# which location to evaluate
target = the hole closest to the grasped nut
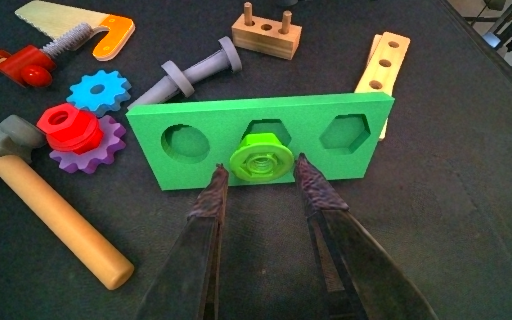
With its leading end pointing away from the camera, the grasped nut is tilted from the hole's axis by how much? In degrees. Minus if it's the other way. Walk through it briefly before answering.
Leading end at [259, 148]
10 mm back along its center line: [261, 162]
If it were straight, that would be at [261, 159]
The difference has a component of 3.5 px away from the camera
At about 1.46 px/mm, that's 3.5 / 1.46 = 2.4 mm
Its tail end leans asin(2.4 / 10) = 14° that way, so its leading end points toward the camera
=> -14
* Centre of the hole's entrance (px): [265, 140]
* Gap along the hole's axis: 7.6 mm
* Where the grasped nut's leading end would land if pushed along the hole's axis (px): [259, 141]
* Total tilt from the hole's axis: 14°
